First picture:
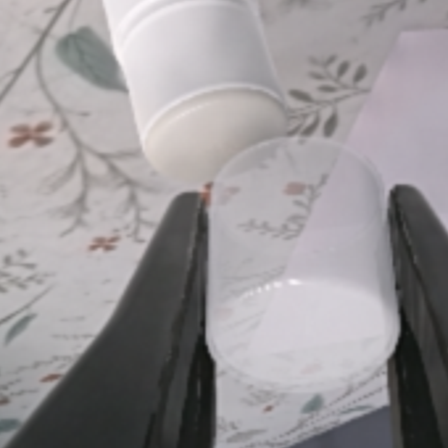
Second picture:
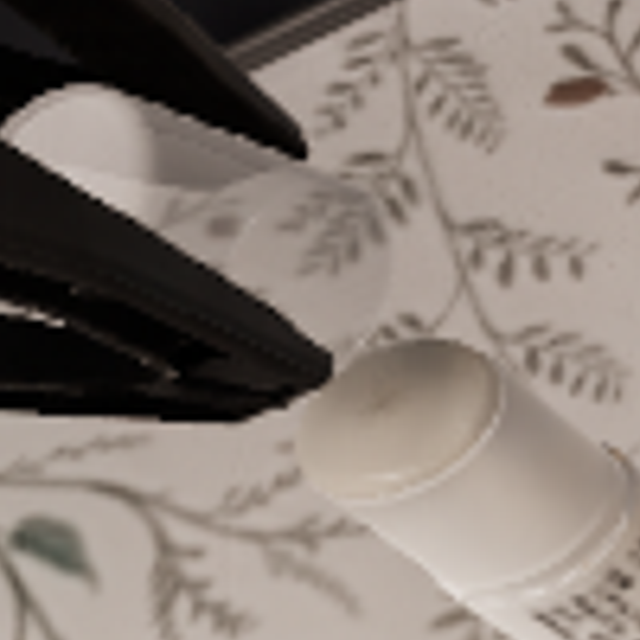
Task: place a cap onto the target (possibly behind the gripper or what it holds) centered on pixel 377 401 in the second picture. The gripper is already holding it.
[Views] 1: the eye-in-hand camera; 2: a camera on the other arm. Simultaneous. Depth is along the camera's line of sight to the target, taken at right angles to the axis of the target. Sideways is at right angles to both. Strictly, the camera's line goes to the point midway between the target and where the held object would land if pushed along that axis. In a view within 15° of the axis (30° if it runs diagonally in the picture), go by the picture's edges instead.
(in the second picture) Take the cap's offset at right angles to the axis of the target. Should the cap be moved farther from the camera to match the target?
No
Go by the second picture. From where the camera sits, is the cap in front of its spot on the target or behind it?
behind
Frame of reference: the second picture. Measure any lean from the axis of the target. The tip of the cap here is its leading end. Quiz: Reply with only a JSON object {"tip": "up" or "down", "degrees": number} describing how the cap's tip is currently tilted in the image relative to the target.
{"tip": "up", "degrees": 19.6}
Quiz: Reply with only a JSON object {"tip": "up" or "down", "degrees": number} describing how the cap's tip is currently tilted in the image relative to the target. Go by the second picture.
{"tip": "up", "degrees": 19.6}
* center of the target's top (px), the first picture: (222, 152)
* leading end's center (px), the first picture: (297, 199)
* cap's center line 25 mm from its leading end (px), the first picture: (303, 340)
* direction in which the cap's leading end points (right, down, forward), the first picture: [-0.04, -0.65, 0.76]
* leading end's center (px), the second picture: (306, 284)
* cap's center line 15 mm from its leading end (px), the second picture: (160, 231)
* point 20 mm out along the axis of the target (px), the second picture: (228, 288)
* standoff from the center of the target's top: 11.1 mm
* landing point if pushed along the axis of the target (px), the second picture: (385, 346)
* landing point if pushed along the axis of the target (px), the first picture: (277, 139)
